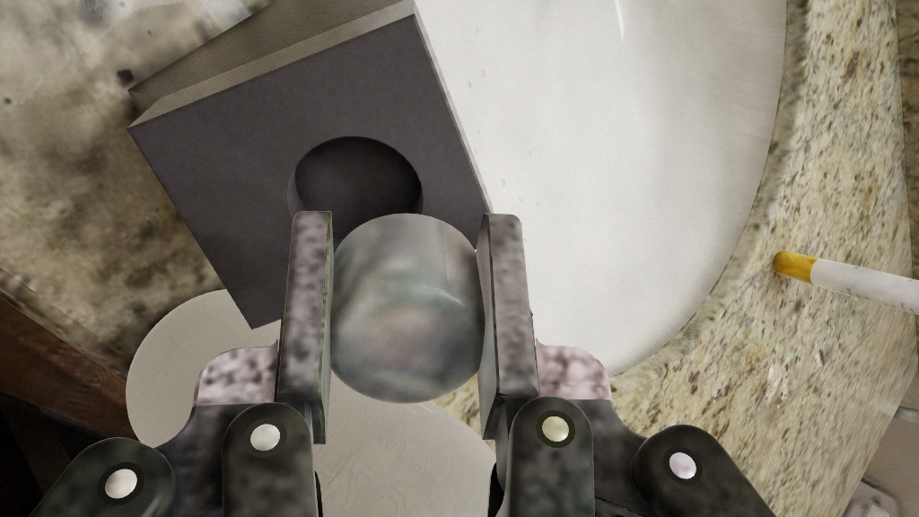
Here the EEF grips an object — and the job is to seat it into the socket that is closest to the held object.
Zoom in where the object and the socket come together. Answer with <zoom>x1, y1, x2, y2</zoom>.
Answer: <zoom>240, 60, 600, 420</zoom>
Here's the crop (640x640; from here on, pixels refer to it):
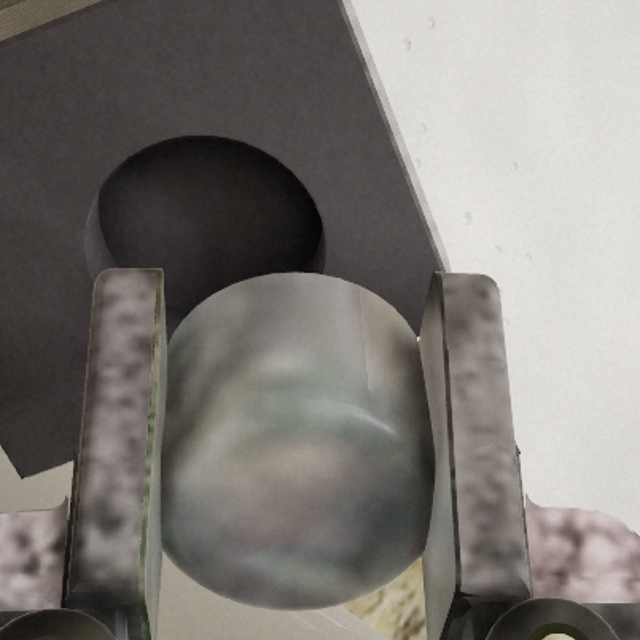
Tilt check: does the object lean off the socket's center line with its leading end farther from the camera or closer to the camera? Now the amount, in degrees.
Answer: 9 degrees closer
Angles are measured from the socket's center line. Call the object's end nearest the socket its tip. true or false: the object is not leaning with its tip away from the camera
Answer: true
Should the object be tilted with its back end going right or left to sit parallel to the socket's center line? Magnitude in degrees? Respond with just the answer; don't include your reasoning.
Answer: 1 degree left
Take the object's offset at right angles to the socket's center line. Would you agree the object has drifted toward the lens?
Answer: No
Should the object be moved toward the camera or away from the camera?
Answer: toward the camera
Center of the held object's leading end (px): [294, 383]
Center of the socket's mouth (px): [206, 250]
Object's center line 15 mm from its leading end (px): [296, 470]
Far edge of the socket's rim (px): [200, 356]
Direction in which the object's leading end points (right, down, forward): [-0.07, -0.60, 0.80]
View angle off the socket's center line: 24 degrees
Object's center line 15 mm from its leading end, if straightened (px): [294, 452]
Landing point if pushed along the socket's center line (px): [294, 263]
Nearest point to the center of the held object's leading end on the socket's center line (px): [188, 369]
